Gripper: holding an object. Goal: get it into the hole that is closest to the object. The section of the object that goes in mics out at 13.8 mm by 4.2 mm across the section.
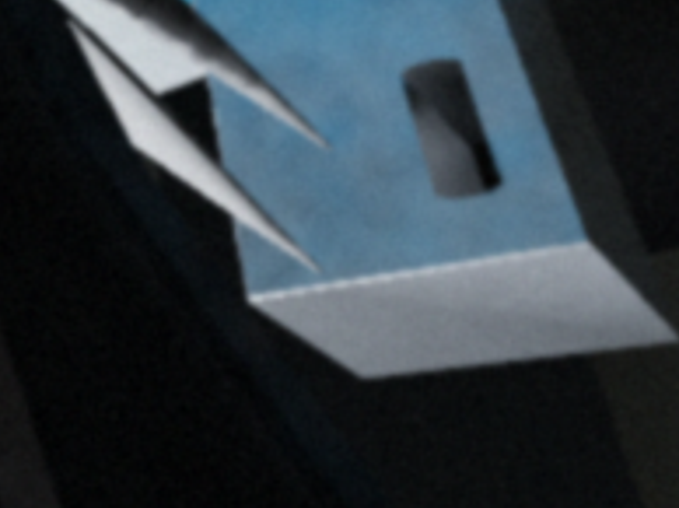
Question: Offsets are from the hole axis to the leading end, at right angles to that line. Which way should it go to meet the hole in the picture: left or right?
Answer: Right
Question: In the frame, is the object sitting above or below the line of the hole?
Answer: Below
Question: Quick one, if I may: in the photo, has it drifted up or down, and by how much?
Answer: Down, 10.1 mm
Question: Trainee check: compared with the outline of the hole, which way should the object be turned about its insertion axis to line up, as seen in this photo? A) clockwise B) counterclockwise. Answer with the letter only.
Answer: B
